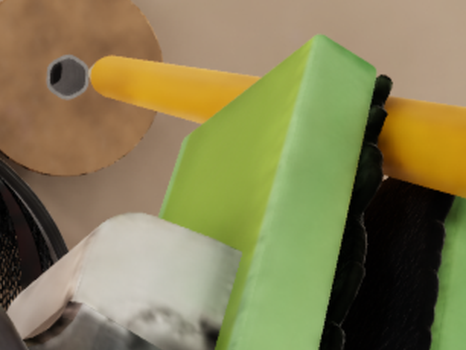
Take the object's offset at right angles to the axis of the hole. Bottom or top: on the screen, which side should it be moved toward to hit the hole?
bottom
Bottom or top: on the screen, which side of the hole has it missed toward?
top
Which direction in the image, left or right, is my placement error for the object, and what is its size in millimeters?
Left, 3 mm
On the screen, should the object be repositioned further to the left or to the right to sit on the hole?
It should be repositioned further to the right.
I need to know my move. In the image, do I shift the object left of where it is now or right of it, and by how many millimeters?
Right of it, 3 mm
